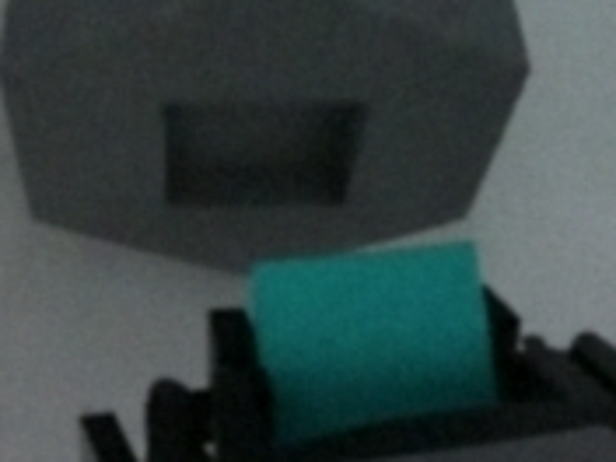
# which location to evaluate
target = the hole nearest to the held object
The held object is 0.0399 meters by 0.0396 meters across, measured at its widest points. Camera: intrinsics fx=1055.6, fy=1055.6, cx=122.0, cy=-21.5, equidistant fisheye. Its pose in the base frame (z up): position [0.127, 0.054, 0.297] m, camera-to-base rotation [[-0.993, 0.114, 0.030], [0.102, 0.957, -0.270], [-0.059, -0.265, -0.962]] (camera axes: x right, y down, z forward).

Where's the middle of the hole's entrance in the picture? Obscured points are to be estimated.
(259, 158)
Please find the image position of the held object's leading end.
(352, 275)
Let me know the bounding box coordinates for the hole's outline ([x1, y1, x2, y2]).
[160, 102, 370, 205]
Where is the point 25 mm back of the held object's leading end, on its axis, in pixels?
(365, 404)
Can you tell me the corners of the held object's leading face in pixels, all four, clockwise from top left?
(251, 261), (476, 239), (433, 286), (245, 304)
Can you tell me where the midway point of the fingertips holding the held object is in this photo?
(353, 345)
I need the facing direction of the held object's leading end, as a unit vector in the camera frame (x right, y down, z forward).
[-0.04, -0.88, 0.48]
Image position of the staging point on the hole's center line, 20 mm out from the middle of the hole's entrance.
(262, 242)
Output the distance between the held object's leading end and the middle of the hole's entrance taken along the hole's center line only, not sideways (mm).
30.9 mm
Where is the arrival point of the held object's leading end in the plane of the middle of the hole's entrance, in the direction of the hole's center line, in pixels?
(340, 140)
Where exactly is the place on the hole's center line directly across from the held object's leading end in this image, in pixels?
(264, 291)
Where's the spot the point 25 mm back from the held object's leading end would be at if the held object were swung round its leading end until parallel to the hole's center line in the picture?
(360, 398)
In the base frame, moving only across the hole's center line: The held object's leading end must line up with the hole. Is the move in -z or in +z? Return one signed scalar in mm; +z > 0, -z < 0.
-6.1
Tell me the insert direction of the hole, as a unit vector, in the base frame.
[-0.11, -0.89, -0.44]
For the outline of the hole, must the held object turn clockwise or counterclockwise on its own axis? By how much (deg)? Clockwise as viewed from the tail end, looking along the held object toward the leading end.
Clockwise, 2°
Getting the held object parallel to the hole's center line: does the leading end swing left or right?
Right
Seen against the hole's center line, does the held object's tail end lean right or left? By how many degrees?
Right, 2°
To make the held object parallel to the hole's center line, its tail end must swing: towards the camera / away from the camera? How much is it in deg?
Towards, 13°
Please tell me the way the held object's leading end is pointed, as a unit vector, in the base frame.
[-0.05, -0.97, -0.23]
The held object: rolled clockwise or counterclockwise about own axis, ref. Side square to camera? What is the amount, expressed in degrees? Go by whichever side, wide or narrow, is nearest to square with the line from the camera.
Clockwise, 8°
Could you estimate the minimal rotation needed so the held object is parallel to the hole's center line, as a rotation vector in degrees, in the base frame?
[13, 0, -4]
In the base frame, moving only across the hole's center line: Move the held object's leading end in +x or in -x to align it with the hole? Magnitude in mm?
+x, 16.6 mm
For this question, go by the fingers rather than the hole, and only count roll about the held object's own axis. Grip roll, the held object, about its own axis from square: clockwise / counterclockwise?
Counterclockwise
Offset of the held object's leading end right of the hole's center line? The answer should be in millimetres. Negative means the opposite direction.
17.1
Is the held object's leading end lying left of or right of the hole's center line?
Right
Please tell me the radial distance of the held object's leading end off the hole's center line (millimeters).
17.7 mm
